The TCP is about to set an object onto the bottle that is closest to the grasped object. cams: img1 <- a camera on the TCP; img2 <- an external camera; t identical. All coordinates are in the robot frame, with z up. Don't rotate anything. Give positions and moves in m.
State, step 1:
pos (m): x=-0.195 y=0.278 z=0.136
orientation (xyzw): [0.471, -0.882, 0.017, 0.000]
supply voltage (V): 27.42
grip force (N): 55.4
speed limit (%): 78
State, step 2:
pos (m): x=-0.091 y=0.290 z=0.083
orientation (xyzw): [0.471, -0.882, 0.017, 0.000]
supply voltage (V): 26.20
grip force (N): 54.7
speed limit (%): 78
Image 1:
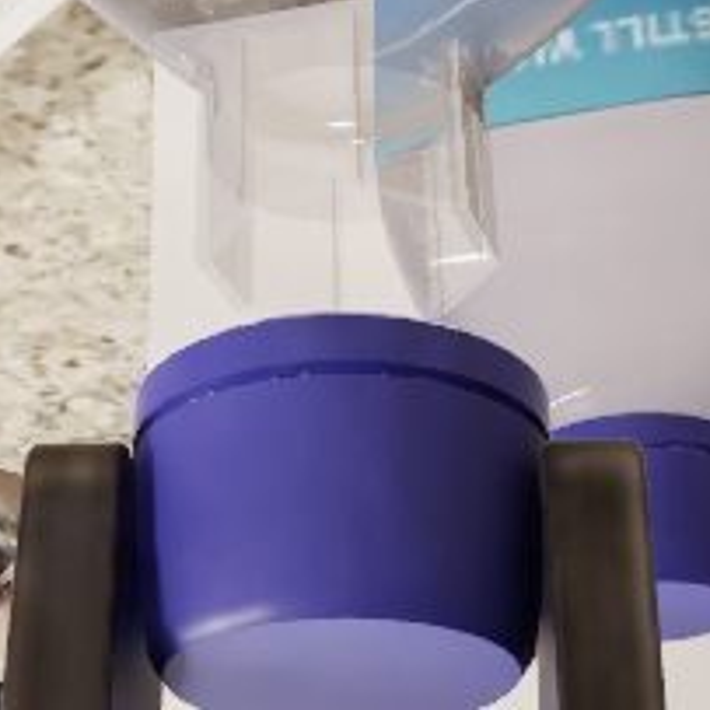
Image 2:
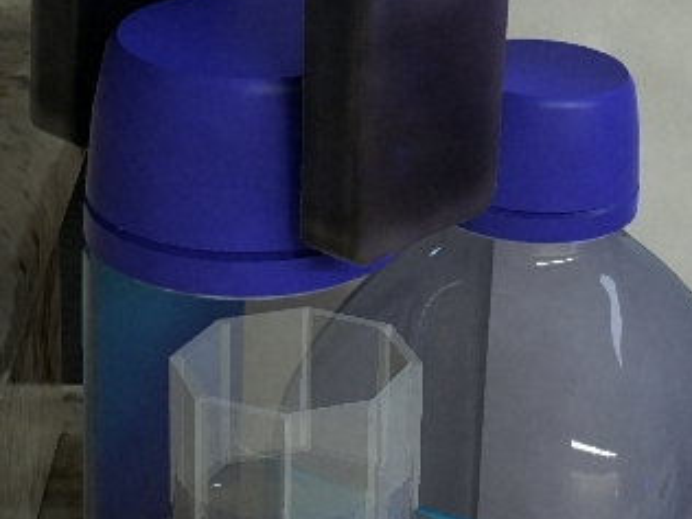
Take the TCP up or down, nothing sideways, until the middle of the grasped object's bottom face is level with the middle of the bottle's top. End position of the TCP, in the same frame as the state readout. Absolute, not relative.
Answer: x=-0.091 y=0.290 z=0.066
